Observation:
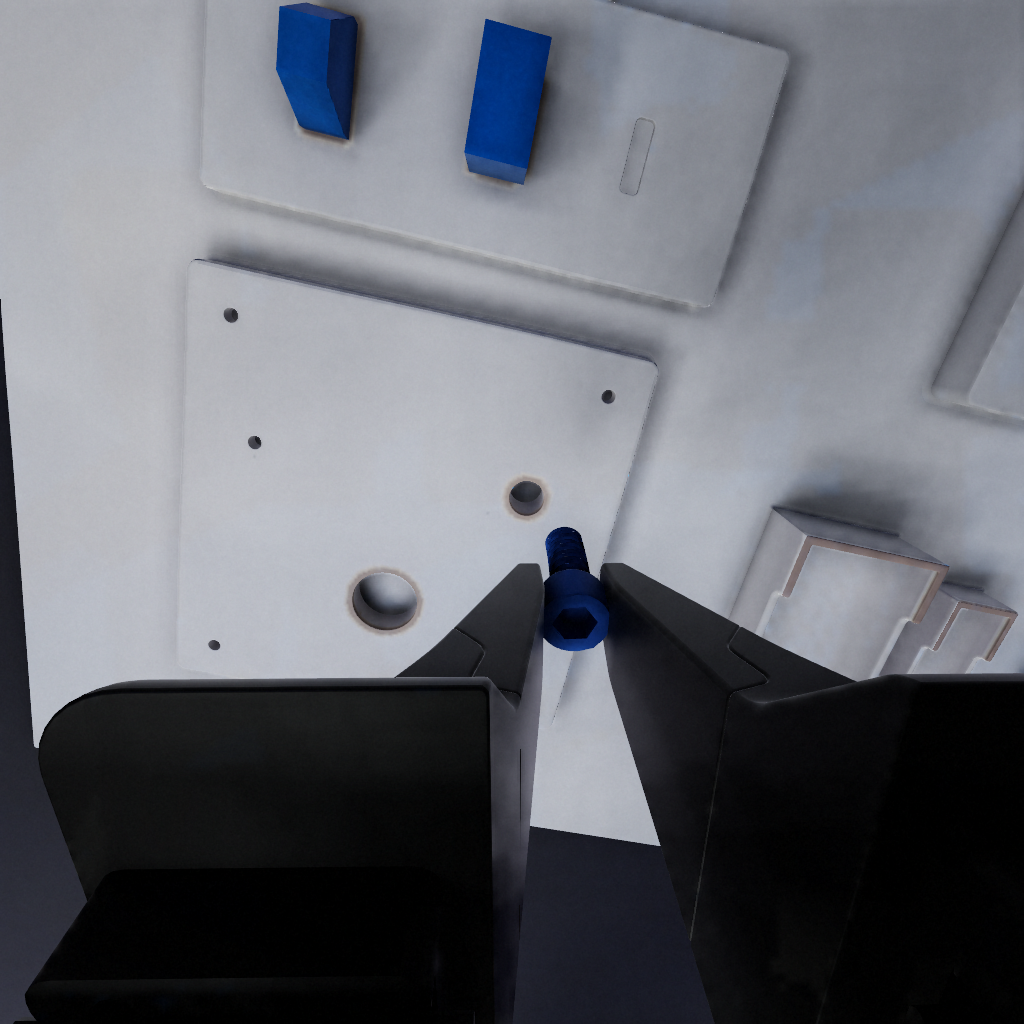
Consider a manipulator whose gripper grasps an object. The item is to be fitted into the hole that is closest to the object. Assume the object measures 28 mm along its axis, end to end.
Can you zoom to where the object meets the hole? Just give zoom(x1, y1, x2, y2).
zoom(470, 430, 690, 650)
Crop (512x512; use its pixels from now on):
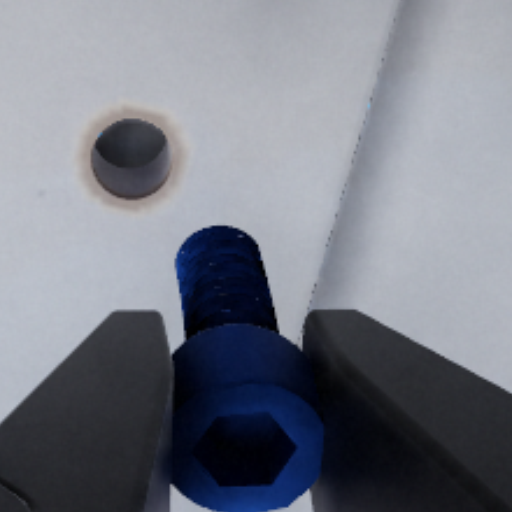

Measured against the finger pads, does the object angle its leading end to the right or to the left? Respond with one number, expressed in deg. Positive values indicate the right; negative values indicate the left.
1.2

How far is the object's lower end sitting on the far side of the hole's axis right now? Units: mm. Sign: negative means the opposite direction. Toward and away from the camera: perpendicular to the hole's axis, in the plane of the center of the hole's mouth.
2

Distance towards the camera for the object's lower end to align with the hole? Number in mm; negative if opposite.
2

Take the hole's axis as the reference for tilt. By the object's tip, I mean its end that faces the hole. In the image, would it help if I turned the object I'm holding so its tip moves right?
No

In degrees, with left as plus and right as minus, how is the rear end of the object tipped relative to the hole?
+2.0°

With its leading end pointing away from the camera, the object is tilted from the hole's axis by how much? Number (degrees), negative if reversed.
-6.4

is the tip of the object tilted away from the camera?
no
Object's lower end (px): x=218, y=259
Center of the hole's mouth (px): x=131, y=159
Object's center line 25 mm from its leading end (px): x=241, y=424
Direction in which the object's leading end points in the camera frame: [0.01, -0.45, 0.89]
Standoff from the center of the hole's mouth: 27 mm
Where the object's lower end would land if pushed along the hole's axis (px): x=195, y=162
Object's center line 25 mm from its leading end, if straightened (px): x=248, y=391
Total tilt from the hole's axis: 6.7°
